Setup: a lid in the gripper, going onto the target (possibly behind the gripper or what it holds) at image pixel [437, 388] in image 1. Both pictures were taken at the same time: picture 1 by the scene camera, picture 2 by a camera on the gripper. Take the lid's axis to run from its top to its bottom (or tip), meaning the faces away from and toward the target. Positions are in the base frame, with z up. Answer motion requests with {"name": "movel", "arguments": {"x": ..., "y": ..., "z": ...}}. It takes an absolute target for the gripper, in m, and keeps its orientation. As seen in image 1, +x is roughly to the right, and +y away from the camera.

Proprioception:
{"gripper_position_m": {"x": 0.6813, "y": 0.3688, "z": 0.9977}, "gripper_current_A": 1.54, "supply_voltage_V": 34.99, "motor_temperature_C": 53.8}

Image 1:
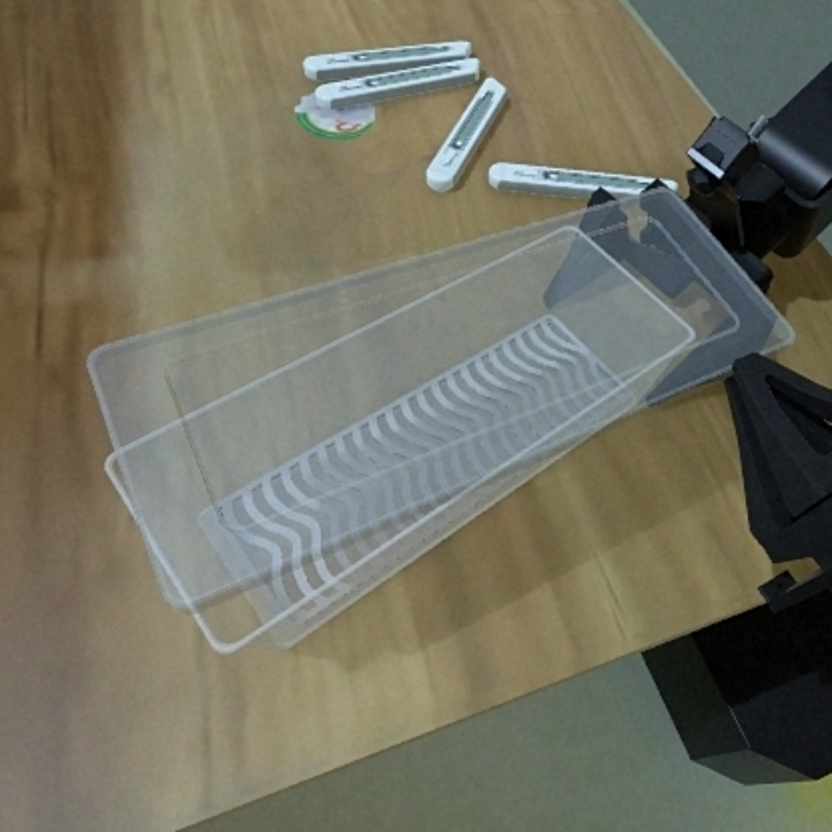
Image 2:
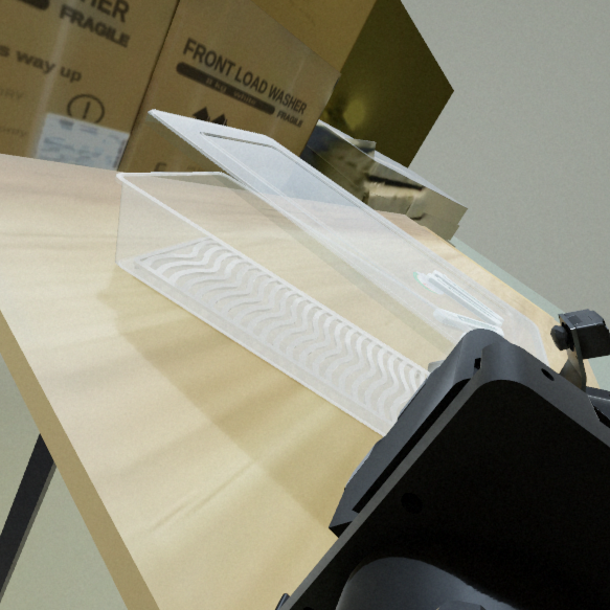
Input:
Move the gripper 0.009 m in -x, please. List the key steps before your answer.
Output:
Now at {"x": 0.6813, "y": 0.3688, "z": 0.9977}
Move by {"x": -0.0090, "y": 0.0000, "z": 0.0000}
x: 0.6813 - 0.0090 = 0.6723
y: 0.3688 + 0.0000 = 0.3688
z: 0.9977 + 0.0000 = 0.9977
So: {"name": "movel", "arguments": {"x": 0.6723, "y": 0.3688, "z": 0.9977}}
